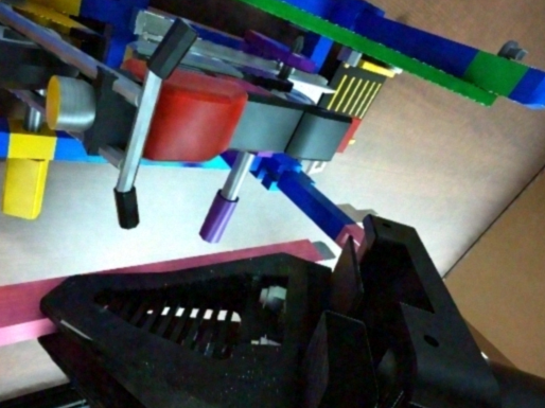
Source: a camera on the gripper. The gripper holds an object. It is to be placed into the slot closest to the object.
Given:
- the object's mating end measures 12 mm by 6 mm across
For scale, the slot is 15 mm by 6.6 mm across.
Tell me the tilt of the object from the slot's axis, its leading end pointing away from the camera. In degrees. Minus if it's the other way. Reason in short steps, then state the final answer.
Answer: Leading end at [329, 252]
50 mm back along its center line: [255, 266]
If it were straight, that would be at [259, 262]
The difference has a component of 4.2 px farther from the camera
At about 1.5 px/mm, that's 4.2 / 1.5 = 2.8 mm
Its tail end leans asin(2.8 / 50) = 3° that way, so its leading end points closer to the camera
=> -3

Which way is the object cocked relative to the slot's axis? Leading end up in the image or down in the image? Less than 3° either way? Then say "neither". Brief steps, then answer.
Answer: Leading end at [329, 252]
50 mm back along its center line: [255, 266]
If it were straight, that would be at [259, 262]
The difference has a component of 3.1 px down in the image
At about 2.32 px/mm, that's 3.1 / 2.32 = 1.3 mm
Its tail end leans asin(1.3 / 50) = 1° that way, so its leading end points up in the image
=> neither

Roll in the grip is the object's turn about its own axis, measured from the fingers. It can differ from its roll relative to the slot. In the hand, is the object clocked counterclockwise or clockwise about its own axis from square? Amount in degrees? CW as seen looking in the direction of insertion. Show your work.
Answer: Across its leading end, its midline runs from [323, 244] to [335, 259]
Square in the fingers, that would run from [322, 246] to [336, 257]
So it's rolled about 15° clockwise
=> 15° clockwise

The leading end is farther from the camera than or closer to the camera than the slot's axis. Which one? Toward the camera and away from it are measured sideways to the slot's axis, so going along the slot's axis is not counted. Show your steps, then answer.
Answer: Leading end at [329, 252], slot at [355, 248]
Gap along the axis ≈ 8.1 mm
Pushed straight in, it lands at [338, 250]
Its miss has a component of 16.8 px farther from the camera
Scale that way ≈ 1.64 px/mm
Offset = 16.8 / 1.64 = 10.2 mm
=> farther

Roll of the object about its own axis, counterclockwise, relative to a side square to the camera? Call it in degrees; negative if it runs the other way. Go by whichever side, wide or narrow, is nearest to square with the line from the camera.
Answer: 32

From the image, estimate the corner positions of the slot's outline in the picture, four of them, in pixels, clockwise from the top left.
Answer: [347, 233], [370, 254], [363, 264], [341, 242]

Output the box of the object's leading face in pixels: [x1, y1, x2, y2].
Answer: [321, 241, 337, 262]

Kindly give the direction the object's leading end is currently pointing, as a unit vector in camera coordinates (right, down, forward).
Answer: [0.83, -0.02, 0.56]

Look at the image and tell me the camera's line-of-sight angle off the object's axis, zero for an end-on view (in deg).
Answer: 41
